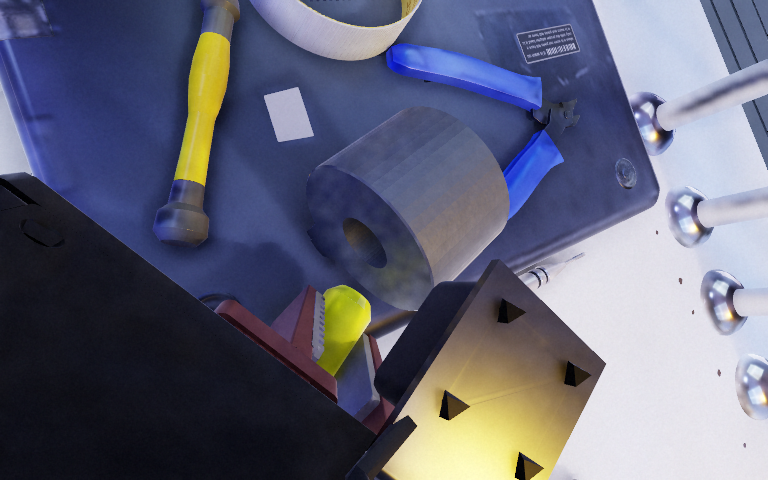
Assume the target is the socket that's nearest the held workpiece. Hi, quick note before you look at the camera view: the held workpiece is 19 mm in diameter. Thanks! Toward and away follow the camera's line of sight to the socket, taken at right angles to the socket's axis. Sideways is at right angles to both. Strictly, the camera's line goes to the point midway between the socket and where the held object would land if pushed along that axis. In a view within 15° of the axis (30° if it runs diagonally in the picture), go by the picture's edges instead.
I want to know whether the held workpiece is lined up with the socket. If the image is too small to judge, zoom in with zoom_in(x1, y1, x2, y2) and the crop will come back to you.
zoom_in(240, 150, 460, 370)
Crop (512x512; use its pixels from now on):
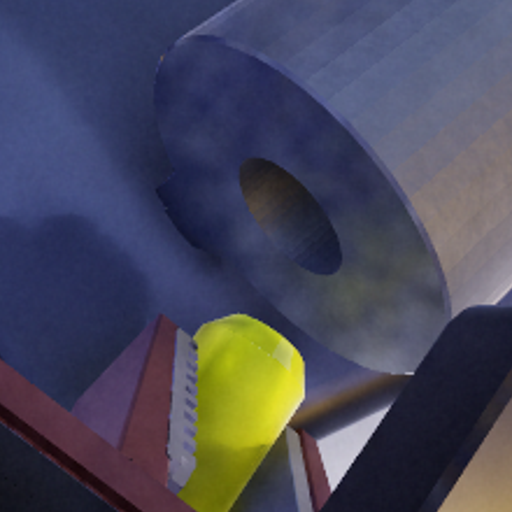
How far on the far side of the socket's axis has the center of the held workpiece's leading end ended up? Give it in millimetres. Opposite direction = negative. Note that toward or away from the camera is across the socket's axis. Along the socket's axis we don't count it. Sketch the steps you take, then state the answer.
Leading end at (267, 339), socket at (288, 217)
Gap along the axis ≈ 9.6 mm
Pushed straight in, it lands at (311, 301)
Its miss has a component of 37.4 px away from the camera
Scale that way ≈ 2.68 px/mm
Offset = 37.4 / 2.68 = 14.0 mm
Answer: 14.0
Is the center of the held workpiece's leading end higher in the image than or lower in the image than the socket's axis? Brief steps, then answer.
Leading end at (267, 339), socket at (288, 217)
Gap along the axis ≈ 9.6 mm
Pushed straight in, it lands at (311, 301)
Its miss has a component of 77.8 px down in the image
Scale that way ≈ 6.64 px/mm
Offset = 77.8 / 6.64 = 11.7 mm
Answer: Lower
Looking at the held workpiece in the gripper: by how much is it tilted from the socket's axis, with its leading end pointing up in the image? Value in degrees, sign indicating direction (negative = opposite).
13
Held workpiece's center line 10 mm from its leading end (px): (230, 393)
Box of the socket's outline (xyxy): [238, 157, 341, 275]
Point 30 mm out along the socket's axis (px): (129, 349)
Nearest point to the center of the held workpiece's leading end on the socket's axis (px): (241, 257)
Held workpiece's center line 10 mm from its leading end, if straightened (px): (219, 382)
